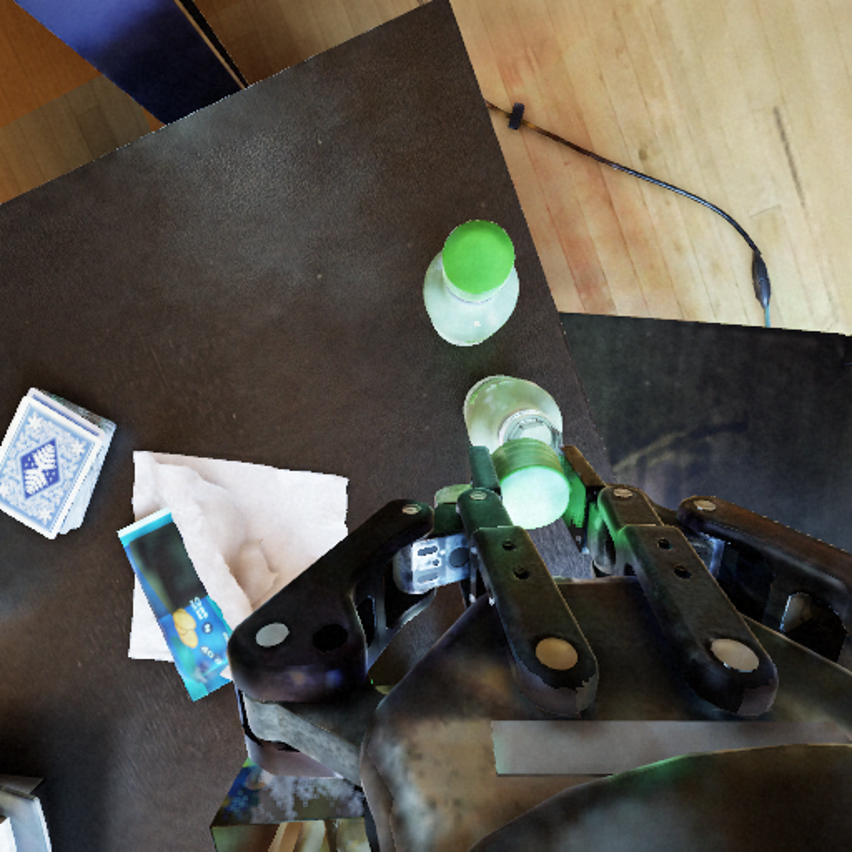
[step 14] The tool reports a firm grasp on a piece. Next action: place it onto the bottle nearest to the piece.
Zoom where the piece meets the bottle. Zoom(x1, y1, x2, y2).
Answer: zoom(440, 380, 610, 550)
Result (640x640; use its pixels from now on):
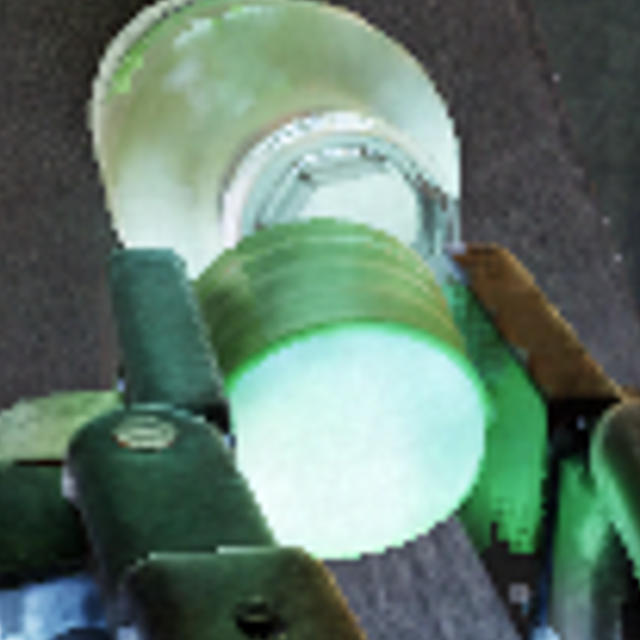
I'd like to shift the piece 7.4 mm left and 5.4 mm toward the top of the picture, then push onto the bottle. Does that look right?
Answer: No. That move goes the wrong way. Tilt the piece's tail end 3.1° left and 20.2° toward the top of the picture, pivoting on its leading end. Shift the piece 7.4 mm right and 5.4 mm toward the top of the picture. Then slide it straight on.
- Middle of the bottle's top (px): (369, 259)
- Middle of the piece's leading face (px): (308, 333)
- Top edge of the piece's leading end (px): (321, 214)
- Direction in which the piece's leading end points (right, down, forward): [0.00, -0.46, 0.89]
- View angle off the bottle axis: 14.4°
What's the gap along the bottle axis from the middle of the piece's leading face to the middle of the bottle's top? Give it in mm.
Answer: Unclear when looking along the axis: roughly 0 to 13 mm. A look from the side would help.
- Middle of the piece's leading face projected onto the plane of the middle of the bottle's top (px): (293, 311)
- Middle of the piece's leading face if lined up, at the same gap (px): (388, 278)
